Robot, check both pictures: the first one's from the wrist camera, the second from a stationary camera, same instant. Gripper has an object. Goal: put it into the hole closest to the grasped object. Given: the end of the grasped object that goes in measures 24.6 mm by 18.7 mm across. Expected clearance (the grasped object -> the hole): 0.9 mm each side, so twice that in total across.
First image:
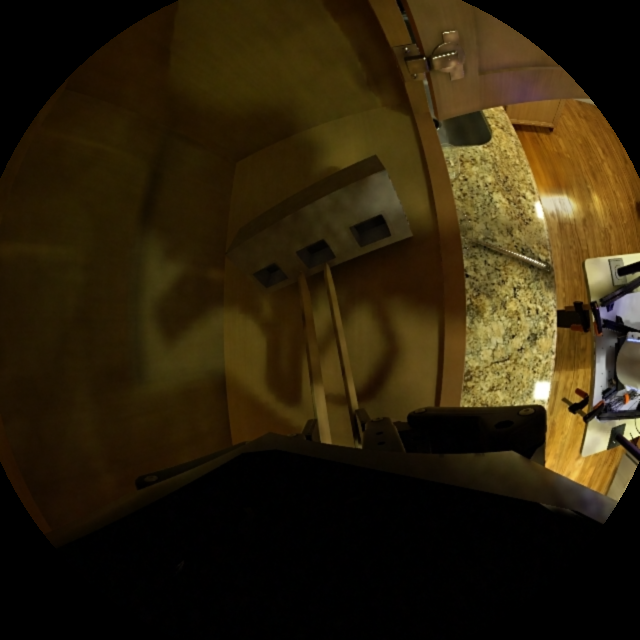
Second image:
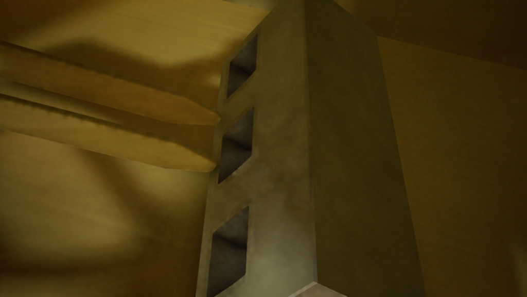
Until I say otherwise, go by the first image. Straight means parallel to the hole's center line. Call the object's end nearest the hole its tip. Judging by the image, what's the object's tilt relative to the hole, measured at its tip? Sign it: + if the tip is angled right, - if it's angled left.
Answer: -12°

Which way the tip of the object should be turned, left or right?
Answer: It should be turned to the right.

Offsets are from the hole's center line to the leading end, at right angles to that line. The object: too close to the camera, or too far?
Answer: Too far

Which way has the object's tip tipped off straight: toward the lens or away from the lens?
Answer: Toward the lens, by 9°.

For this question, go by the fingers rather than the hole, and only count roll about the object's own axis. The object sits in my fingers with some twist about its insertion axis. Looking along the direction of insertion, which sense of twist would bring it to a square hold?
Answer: Clockwise

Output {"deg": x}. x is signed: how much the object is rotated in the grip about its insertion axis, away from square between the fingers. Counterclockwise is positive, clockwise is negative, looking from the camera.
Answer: {"deg": 14}

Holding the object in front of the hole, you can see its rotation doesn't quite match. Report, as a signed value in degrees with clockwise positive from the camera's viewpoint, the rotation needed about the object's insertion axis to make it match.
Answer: -9 degrees
